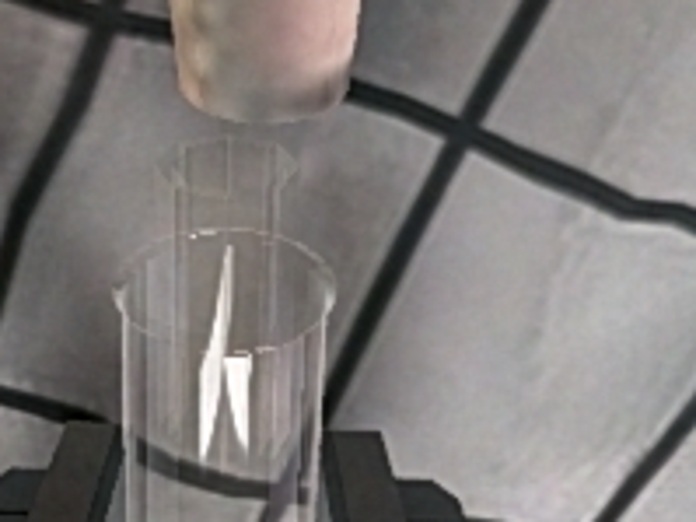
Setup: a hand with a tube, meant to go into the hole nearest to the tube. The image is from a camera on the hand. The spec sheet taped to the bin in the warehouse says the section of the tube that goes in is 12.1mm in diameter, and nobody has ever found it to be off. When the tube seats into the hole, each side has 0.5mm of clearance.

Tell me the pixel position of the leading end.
(227,164)

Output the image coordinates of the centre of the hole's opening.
(264,85)

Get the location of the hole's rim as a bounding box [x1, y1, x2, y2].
[188, 52, 339, 120]

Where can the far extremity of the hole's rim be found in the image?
(263,51)

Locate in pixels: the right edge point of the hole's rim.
(340,84)

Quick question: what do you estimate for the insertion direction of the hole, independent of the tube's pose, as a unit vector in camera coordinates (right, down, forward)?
[0.01, -0.90, -0.43]

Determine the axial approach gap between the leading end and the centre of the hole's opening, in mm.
8.2

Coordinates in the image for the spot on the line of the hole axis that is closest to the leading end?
(264,165)

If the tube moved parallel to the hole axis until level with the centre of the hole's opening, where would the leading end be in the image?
(226,84)

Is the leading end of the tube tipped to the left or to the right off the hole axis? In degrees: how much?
1° right

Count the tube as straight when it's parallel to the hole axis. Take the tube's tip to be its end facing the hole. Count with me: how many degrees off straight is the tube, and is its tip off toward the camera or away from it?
3 degrees, away from the camera.

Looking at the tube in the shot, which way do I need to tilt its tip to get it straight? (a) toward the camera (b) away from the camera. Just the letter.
a

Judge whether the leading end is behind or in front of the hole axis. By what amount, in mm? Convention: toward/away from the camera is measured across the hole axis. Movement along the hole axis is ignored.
0.2 mm behind

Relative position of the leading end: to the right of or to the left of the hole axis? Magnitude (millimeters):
3.3 mm left
